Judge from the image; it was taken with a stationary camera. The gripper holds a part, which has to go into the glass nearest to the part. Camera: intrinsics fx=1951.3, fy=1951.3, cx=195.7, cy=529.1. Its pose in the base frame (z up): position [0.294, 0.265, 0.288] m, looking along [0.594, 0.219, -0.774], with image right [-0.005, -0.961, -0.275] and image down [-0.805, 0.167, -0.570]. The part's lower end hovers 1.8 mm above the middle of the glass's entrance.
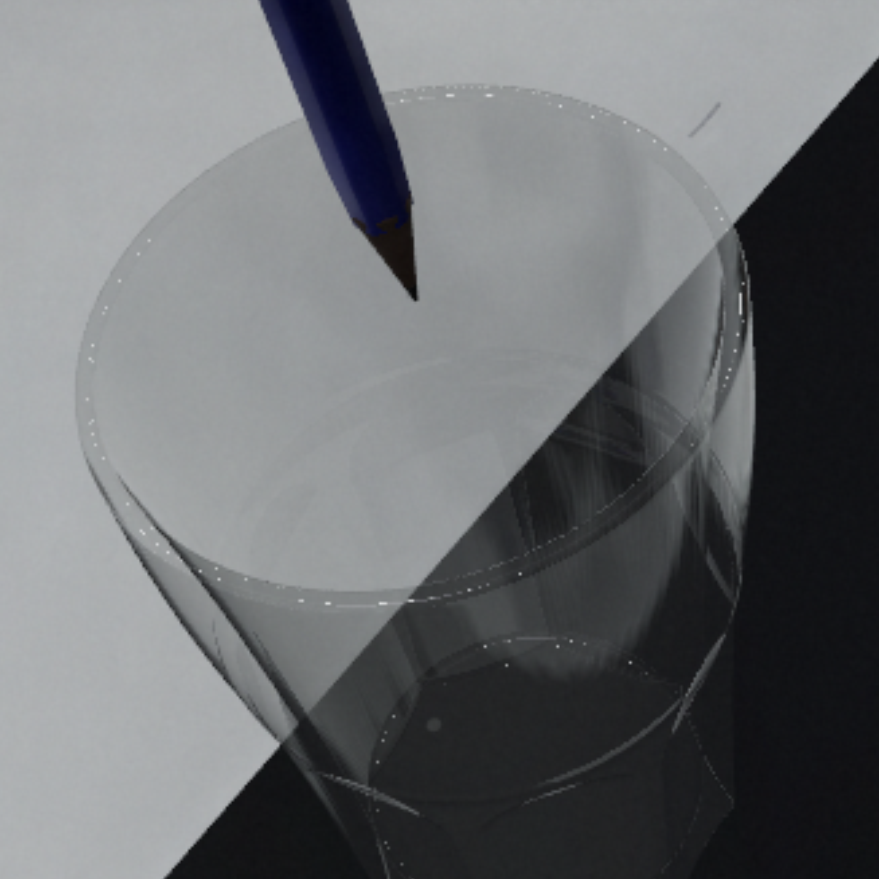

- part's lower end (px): x=416, y=300
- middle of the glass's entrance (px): x=395, y=320
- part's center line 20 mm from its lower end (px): x=370, y=179
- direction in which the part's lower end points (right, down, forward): [0.33, 0.55, 0.77]
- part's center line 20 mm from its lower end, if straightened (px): x=380, y=175
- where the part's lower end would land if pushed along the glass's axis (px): x=419, y=311

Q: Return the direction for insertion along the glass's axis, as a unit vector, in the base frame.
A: [0.00, 0.00, -1.00]

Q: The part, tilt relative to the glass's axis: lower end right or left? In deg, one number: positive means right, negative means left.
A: 3

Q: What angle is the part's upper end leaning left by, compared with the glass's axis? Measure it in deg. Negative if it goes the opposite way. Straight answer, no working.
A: 3

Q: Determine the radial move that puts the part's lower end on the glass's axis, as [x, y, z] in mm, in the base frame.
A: [-0.6, 2.8, 0.0]

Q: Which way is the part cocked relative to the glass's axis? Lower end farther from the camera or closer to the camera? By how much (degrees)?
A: 0°
